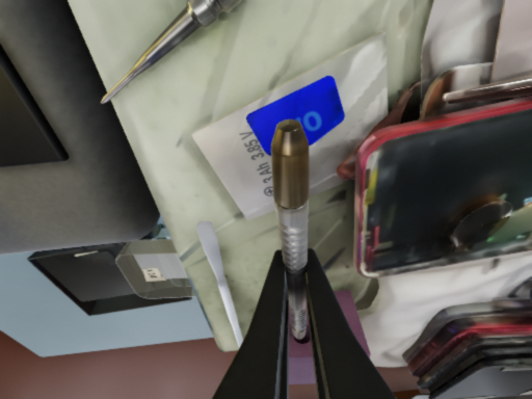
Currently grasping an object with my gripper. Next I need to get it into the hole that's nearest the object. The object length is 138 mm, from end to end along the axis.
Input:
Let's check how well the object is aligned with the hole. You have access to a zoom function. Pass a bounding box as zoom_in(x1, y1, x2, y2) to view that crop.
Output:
zoom_in(250, 289, 360, 399)
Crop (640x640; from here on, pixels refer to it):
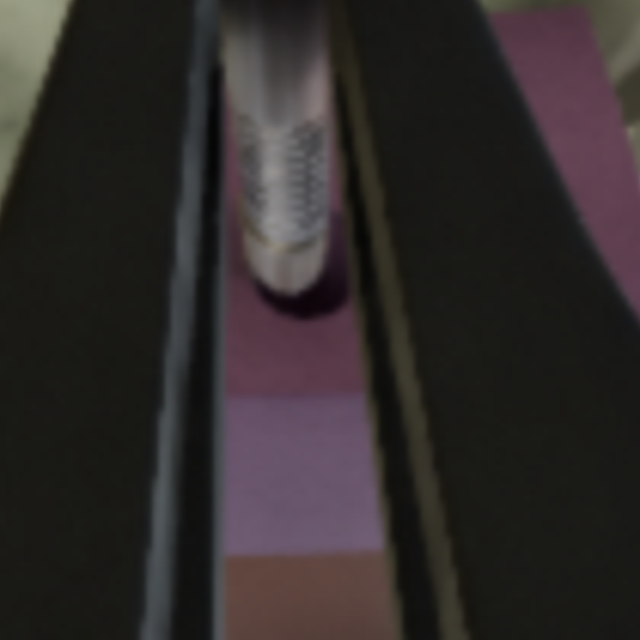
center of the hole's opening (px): (304, 257)
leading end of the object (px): (286, 262)
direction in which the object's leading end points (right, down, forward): [0.12, 0.67, 0.73]
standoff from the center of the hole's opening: 2.9 mm
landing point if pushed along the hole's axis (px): (288, 275)

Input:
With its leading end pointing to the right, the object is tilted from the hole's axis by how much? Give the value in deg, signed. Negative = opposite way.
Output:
-1

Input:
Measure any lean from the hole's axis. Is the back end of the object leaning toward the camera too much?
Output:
Yes

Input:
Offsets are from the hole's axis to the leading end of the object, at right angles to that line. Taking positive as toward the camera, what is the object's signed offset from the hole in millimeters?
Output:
+1.7 mm

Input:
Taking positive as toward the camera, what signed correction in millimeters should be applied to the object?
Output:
-1.7 mm
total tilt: 11 degrees
